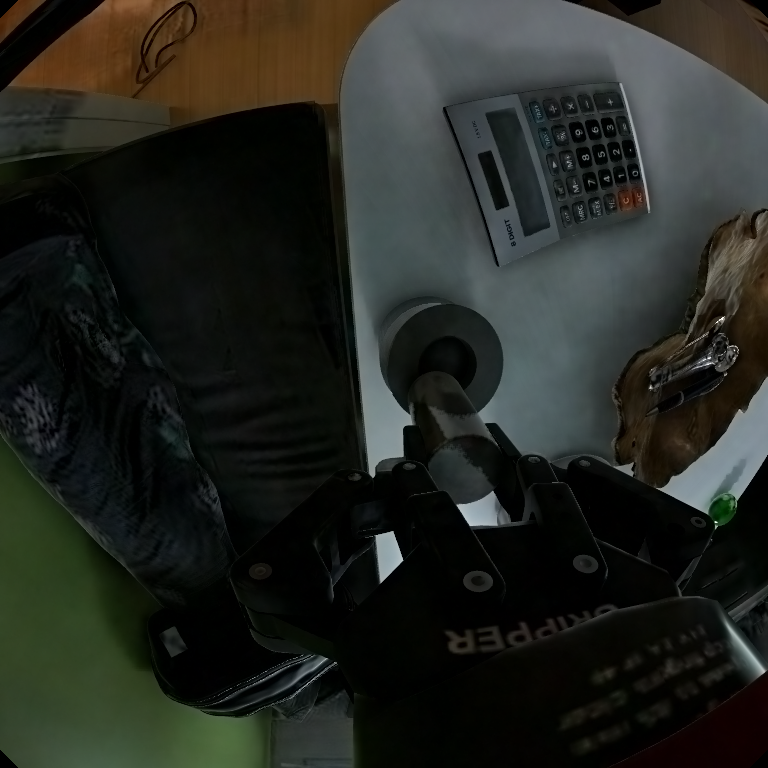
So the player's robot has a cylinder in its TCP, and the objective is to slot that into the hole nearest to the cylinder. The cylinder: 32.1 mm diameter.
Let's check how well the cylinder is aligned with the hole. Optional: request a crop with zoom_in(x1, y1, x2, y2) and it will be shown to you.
zoom_in(370, 300, 560, 490)
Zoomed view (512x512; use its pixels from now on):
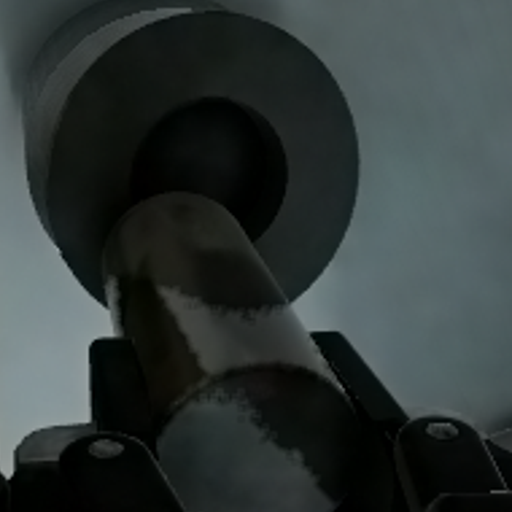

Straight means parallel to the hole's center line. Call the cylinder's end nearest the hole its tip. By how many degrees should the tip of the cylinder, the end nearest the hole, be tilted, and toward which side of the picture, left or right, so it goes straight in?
7° to the left

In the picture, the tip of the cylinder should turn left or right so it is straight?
left

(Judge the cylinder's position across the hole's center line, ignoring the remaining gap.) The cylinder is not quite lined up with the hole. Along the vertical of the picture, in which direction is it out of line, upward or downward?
Downward

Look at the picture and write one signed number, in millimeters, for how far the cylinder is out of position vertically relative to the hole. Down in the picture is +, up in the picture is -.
+17.0 mm

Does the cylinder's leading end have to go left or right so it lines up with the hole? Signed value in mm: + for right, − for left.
9.1

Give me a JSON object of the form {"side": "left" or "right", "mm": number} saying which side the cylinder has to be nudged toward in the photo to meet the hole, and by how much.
{"side": "right", "mm": 9.1}

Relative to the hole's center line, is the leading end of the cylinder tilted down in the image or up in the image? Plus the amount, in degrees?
5° up

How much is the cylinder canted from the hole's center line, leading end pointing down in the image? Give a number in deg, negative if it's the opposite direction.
-5
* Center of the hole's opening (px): [210, 179]
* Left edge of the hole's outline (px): [130, 181]
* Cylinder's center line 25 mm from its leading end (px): [193, 308]
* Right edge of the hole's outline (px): [287, 177]
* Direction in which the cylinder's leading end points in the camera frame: [-0.01, -0.32, 0.95]
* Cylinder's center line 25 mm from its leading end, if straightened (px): [210, 296]
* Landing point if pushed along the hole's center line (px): [168, 255]
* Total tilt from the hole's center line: 9°
